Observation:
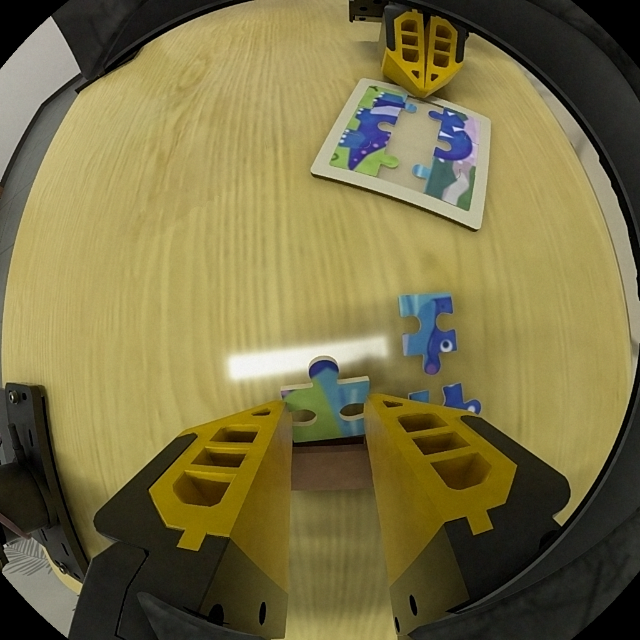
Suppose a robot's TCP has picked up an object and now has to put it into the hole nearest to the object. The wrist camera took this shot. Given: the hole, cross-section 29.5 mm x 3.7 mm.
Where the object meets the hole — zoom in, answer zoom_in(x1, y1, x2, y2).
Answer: zoom_in(260, 320, 400, 460)
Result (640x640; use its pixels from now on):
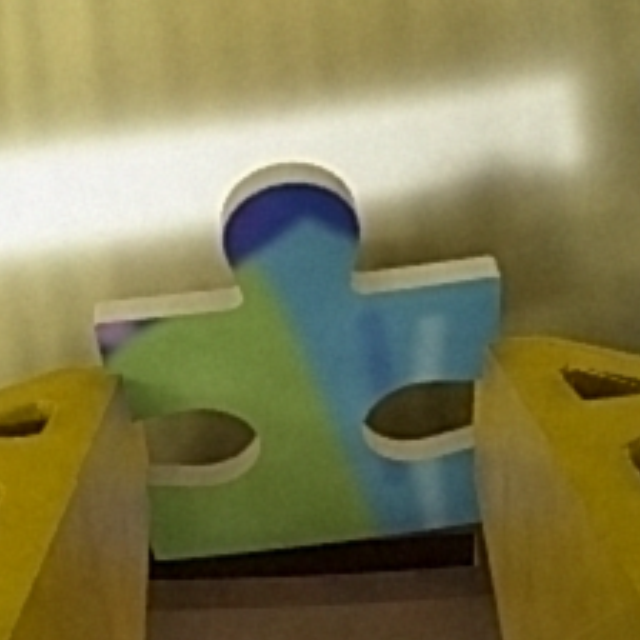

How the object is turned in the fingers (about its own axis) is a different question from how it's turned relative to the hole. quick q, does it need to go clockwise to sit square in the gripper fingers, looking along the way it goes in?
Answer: yes

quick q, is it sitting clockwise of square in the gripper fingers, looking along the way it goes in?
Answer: no

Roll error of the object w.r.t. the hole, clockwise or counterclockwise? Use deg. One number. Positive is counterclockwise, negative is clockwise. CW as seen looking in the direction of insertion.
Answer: 6

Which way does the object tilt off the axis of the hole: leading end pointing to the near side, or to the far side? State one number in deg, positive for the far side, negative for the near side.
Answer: 6

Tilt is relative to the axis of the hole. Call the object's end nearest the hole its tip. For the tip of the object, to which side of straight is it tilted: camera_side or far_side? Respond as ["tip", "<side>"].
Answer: ["tip", "far_side"]

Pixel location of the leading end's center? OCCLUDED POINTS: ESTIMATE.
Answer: x=320, y=533

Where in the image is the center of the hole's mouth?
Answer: x=303, y=559

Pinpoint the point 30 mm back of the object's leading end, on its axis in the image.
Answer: x=295, y=283

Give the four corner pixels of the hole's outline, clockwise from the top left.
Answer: x=135, y=548, x=474, y=532, x=478, y=565, x=130, y=580

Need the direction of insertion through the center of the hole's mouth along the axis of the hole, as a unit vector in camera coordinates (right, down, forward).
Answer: [0.09, 0.89, 0.44]

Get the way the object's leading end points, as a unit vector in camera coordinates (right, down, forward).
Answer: [0.08, 0.85, 0.52]

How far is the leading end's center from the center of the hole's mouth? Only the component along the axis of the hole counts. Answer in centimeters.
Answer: 0.3 cm

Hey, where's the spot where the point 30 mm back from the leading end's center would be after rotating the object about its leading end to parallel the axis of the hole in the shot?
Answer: x=290, y=256

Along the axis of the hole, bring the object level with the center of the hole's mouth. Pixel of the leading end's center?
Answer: x=323, y=557
